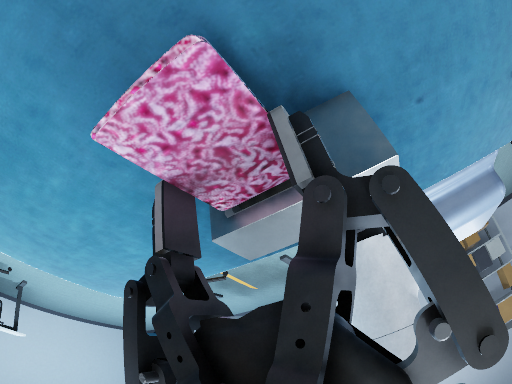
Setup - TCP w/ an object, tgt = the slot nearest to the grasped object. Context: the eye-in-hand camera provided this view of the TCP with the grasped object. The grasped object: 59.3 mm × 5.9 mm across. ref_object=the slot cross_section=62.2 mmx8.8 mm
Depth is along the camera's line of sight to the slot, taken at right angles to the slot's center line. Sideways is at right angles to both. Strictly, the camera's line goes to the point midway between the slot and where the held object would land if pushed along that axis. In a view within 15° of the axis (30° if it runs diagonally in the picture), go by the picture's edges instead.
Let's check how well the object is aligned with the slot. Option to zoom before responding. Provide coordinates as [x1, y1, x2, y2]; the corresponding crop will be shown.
[60, 0, 350, 290]
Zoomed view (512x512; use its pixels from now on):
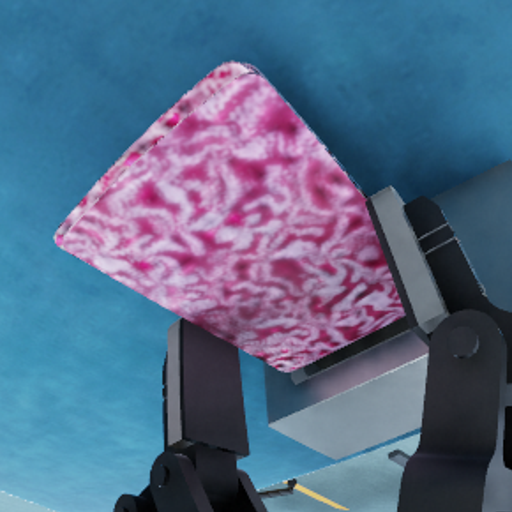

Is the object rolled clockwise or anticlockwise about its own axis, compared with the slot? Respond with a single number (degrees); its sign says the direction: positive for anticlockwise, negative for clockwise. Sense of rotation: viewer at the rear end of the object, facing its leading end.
-1

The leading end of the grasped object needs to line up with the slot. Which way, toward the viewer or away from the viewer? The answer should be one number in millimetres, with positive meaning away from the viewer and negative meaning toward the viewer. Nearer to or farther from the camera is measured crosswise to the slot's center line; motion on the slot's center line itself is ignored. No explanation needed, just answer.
0.2

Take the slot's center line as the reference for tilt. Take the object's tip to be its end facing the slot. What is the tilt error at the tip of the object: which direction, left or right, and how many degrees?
Right, 4°

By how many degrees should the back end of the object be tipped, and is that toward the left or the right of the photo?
4°, toward the right.

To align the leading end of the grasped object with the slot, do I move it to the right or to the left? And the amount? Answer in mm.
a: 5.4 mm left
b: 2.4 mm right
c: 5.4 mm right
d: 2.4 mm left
c

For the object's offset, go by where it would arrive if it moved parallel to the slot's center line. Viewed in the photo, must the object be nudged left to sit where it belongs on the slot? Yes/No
No

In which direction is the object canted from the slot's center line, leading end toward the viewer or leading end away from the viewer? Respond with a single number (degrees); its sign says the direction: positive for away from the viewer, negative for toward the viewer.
4

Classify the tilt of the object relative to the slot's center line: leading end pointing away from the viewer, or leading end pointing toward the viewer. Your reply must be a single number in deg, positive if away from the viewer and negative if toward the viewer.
4

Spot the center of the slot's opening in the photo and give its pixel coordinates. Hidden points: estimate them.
(380, 330)

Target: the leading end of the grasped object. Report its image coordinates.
(358, 331)

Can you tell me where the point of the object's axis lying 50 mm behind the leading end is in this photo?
(254, 250)

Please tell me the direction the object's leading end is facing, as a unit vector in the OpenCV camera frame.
[0.51, 0.37, 0.78]

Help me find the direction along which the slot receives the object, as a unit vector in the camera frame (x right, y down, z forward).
[0.49, 0.46, 0.74]

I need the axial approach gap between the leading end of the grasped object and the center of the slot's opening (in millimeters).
7.9 mm

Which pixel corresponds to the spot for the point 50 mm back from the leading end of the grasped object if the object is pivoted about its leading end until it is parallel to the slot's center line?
(260, 233)

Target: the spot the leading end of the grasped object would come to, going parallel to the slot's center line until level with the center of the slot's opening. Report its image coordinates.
(369, 342)
